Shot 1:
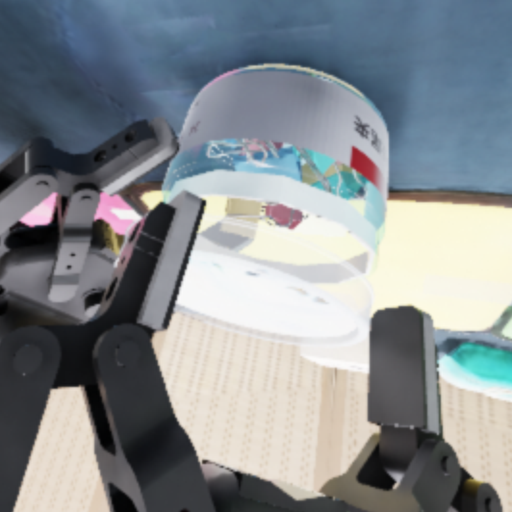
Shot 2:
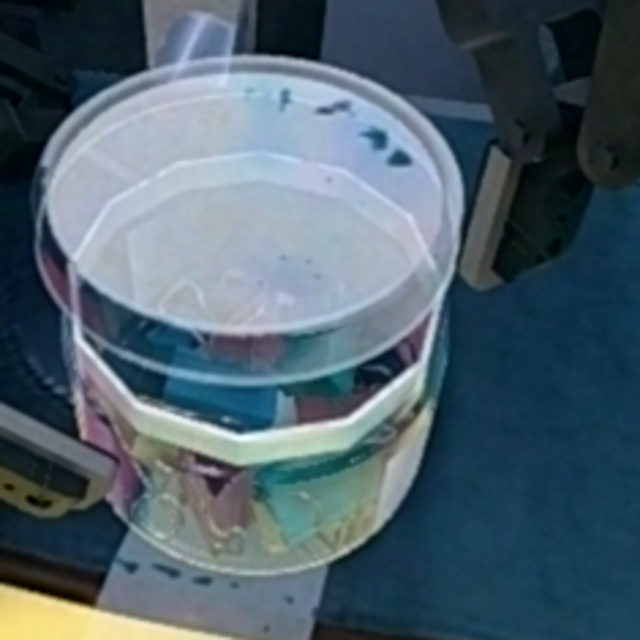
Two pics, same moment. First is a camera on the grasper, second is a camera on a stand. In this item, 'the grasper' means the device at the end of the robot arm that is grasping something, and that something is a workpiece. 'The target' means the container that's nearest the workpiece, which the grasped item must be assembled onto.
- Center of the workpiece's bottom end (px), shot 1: (242, 274)
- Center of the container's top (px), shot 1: (262, 247)
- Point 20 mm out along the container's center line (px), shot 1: (253, 292)
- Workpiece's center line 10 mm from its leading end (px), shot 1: (237, 297)
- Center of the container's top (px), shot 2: (253, 274)
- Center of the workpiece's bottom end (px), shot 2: (242, 214)
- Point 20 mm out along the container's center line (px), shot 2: (254, 219)
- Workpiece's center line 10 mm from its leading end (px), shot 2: (242, 183)
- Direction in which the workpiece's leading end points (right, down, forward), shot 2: [0.05, 0.74, 0.67]
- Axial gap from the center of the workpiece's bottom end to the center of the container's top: 15 mm
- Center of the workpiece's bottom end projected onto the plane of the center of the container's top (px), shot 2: (242, 254)
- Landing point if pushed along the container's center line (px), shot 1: (250, 241)

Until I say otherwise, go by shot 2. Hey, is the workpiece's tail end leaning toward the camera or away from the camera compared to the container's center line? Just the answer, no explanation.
Away

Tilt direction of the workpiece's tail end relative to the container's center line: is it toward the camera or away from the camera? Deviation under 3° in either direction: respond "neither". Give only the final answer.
neither

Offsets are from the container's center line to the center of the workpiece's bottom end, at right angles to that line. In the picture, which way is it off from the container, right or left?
left

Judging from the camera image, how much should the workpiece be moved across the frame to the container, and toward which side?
3 mm toward the right

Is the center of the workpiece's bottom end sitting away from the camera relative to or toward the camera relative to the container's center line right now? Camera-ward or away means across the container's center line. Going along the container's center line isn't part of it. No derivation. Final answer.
Away

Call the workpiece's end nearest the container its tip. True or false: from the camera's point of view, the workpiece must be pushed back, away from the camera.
False

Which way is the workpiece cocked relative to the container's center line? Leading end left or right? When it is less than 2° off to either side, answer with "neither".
neither

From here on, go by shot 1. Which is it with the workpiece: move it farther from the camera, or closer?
Move it farther from the camera, 4 mm.

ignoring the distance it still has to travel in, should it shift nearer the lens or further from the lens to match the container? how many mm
further from the lens, 4 mm

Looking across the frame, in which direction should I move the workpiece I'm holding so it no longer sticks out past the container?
To the right.

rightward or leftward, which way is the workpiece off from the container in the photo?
leftward
